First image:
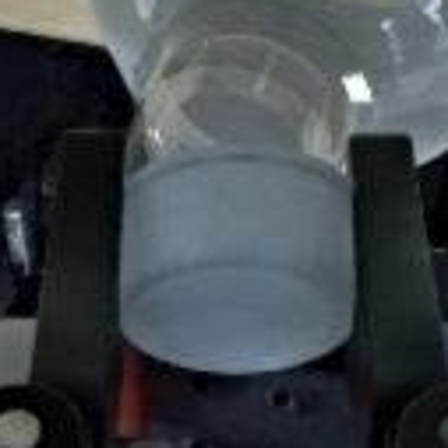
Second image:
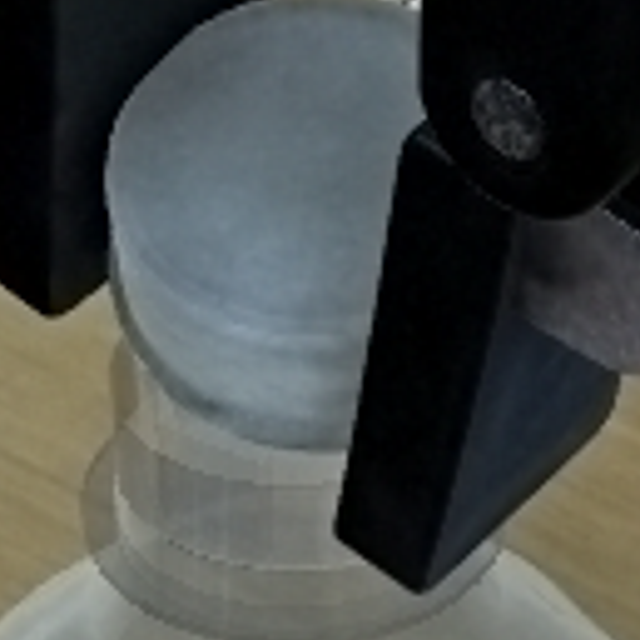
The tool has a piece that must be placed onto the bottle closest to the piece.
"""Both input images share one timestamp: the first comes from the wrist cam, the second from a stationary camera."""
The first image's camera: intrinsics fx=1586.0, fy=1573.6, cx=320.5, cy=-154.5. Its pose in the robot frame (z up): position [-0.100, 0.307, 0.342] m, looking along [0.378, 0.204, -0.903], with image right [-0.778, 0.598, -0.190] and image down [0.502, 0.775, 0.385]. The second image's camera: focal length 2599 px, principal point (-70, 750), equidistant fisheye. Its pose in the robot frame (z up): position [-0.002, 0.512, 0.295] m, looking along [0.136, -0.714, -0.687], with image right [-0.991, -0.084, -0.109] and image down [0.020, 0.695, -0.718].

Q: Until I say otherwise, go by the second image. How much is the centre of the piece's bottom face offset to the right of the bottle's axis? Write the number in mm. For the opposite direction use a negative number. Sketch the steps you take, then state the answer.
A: Leading end at (329, 258), bottle at (291, 365)
Gap along the axis ≈ 10.3 mm
Pushed straight on, it lands at (332, 386)
Its miss has a component of 40.0 px right
Scale that way ≈ 14.69 px/mm
Offset = 40.0 / 14.69 = 2.7 mm
Final answer: 2.7
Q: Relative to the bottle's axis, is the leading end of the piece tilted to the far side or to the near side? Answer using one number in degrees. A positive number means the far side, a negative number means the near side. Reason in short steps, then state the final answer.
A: If it were straight, the piece would be seen about 57° from end-on
It's seen about 32° from end-on
Its tail end leans 57 - 32 = 25° to the near side, so its leading end points to the far side
Final answer: 25
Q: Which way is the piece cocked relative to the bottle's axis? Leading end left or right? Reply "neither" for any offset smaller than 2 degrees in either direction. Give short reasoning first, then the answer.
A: Leading end at (329, 258)
10 mm back along its center line: (319, 172)
If it were straight, that would be at (326, 125)
The difference has a component of 8.4 px left
At about 16.0 px/mm, that's 8.4 / 16.0 = 0.5 mm
Its tail end leans asin(0.5 / 10) = 3° that way, so its leading end points right
Final answer: Right
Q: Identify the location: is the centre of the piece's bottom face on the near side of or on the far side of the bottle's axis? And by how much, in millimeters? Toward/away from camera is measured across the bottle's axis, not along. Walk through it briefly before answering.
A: The second image: leading end at (329, 258), bottle at (291, 365)
The first image: leading end at (239, 218), bottle at (230, 160)
Let g be the gap along the axis, d the offset away from the second image's camera, and s the offset to the right in the second image
s ≈ 2.7 mm
In the second image it looks 6.9 mm out along the axis: 0.81 g + 0.58 d - 0.01 s = 6.9
In the first image it looks 5.4 mm out along the axis: 0.6 g - 0.43 d - 0.67 s = 5.4
Solving: g = 10.3 mm, d = -2.4 mm
Final answer: Near side, 2.4 mm
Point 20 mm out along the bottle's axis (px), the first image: (184, 266)
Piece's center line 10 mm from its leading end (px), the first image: (238, 299)
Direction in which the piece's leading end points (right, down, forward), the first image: [-0.03, -0.70, 0.72]
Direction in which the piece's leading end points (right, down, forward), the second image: [0.19, 0.37, 0.91]
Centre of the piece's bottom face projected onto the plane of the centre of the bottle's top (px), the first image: (260, 165)
